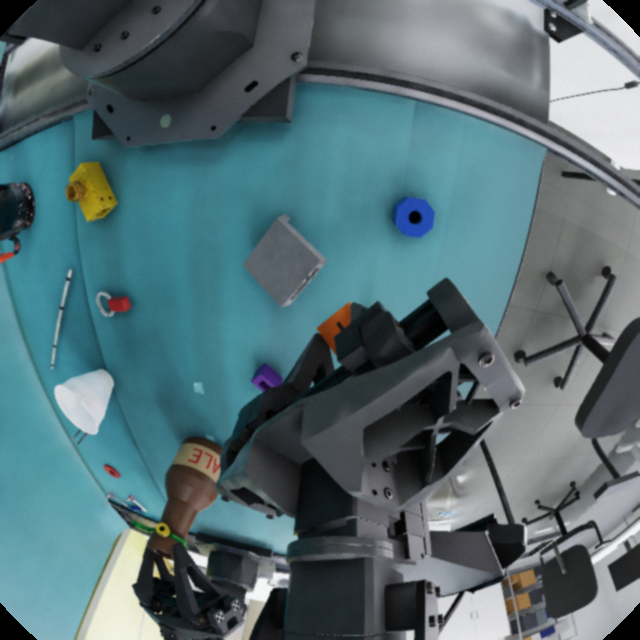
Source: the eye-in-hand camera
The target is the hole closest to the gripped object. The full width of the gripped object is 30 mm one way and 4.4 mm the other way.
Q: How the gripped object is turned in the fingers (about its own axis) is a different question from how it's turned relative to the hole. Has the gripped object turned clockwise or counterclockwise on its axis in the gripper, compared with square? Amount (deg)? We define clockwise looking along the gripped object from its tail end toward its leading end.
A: clockwise, 7°

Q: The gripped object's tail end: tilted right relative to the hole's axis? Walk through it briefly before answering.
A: Leading end at (333, 315)
10 mm back along its center line: (341, 326)
If it were straight, that would be at (342, 325)
The difference has a component of 1.7 px left
At about 1.45 px/mm, that's 1.7 / 1.45 = 1.2 mm
Its tail end leans asin(1.2 / 10) = 7° that way, so its leading end points right
So: no

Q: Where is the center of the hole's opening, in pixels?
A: (304, 284)

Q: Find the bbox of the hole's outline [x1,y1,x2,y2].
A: [289, 268, 319, 300]

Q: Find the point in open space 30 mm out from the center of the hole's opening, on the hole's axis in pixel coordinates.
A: (333, 314)

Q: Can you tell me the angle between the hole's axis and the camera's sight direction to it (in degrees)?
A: 74°

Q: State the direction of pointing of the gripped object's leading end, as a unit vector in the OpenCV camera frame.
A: [-0.59, -0.79, 0.14]

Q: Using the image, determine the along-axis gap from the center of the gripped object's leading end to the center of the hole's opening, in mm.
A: 30.3 mm

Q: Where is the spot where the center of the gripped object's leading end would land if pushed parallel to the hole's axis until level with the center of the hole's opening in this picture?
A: (303, 284)
